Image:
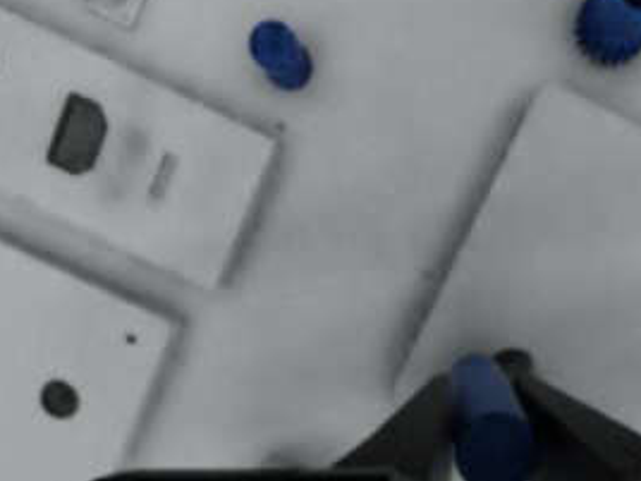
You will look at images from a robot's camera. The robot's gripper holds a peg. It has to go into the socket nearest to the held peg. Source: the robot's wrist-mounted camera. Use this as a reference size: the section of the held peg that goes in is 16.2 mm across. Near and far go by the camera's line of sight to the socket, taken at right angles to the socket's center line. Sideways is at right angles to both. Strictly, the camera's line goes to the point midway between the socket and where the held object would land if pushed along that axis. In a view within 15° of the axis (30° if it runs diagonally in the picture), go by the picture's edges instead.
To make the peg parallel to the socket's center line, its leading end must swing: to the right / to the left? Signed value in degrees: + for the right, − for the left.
1
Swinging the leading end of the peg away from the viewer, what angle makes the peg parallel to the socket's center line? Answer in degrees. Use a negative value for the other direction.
1
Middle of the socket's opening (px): [512, 375]
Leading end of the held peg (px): [475, 378]
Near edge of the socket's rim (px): [501, 350]
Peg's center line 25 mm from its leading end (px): [485, 407]
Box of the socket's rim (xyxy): [485, 348, 540, 402]
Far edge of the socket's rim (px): [523, 400]
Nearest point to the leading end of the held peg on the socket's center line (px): [513, 377]
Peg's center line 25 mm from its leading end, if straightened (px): [483, 407]
